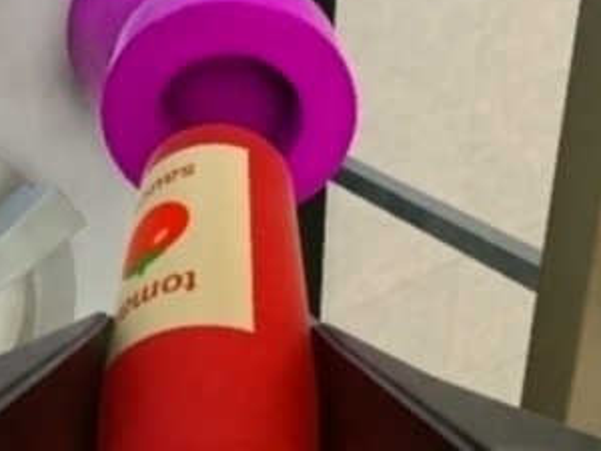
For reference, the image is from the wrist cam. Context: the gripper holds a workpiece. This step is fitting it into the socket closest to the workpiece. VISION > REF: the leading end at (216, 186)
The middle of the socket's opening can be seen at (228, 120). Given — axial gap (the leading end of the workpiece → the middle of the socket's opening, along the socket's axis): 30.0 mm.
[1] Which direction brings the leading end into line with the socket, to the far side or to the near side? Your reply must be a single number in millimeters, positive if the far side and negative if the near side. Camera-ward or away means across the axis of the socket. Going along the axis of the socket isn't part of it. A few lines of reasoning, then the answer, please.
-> Leading end at (216, 186), socket at (228, 120)
Gap along the axis ≈ 30.0 mm
Pushed straight in, it lands at (217, 114)
Its miss has a component of 6.1 px to the near side
Scale that way ≈ 3.54 px/mm
Offset = 6.1 / 3.54 = 1.7 mm
Answer: 1.7
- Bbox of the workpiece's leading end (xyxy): [142, 121, 291, 245]
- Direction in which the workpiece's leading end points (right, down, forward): [0.02, -0.43, 0.90]
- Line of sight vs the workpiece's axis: 35°
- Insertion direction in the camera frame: [0.00, -0.44, 0.90]
